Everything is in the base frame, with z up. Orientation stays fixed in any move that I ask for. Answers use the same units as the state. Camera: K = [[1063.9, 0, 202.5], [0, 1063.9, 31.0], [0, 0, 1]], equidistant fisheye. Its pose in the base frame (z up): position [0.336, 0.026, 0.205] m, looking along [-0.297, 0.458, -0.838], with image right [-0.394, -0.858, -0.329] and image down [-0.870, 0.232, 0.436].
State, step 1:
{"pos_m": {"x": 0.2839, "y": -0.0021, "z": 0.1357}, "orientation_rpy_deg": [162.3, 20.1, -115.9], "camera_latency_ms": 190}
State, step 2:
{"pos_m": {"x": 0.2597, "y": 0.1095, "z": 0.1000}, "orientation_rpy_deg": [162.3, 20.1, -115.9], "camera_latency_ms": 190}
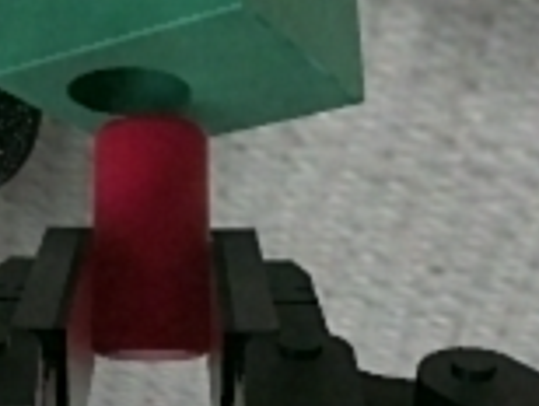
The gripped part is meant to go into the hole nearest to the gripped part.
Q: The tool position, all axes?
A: {"x": 0.2597, "y": 0.1095, "z": 0.1000}
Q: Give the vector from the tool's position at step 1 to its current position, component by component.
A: {"x": -0.0242, "y": 0.1116, "z": -0.0357}
